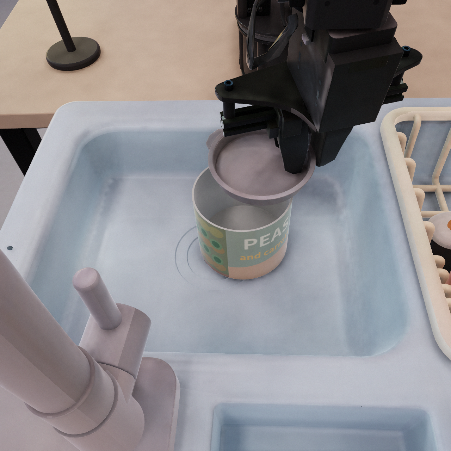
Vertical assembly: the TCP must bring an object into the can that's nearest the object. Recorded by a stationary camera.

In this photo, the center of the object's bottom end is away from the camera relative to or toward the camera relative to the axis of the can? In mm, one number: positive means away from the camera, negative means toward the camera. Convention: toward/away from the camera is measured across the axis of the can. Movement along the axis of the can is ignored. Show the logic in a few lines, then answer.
Bottom at [261, 168], can at [242, 191]
Gap along the axis ≈ 3.6 mm
Pushed straight in, it lands at [260, 172]
Its miss has a component of 19.2 px away from the camera
Scale that way ≈ 1.15 px/mm
Offset = 19.2 / 1.15 = 16.7 mm
Answer: 16.7

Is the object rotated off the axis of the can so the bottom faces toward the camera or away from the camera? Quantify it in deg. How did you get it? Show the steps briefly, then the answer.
If it were straight, the object would be seen about 45° from end-on
It's seen about 41° from end-on
Its rear end leans 45 - 41 = 4° toward the camera, so its bottom points away from the camera
Answer: away, 4°

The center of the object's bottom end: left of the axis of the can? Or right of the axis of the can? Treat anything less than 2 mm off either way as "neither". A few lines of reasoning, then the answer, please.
Bottom at [261, 168], can at [242, 191]
Gap along the axis ≈ 3.6 mm
Pushed straight in, it lands at [260, 172]
Its miss has a component of 18.5 px right
Scale that way ≈ 1.58 px/mm
Offset = 18.5 / 1.58 = 11.7 mm
Answer: right
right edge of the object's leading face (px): [308, 168]
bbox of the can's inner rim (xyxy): [193, 157, 290, 230]
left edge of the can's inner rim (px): [193, 191]
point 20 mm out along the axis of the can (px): [241, 168]
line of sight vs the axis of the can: 42°
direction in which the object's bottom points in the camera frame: [0.04, 0.55, 0.83]
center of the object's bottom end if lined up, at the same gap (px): [242, 187]
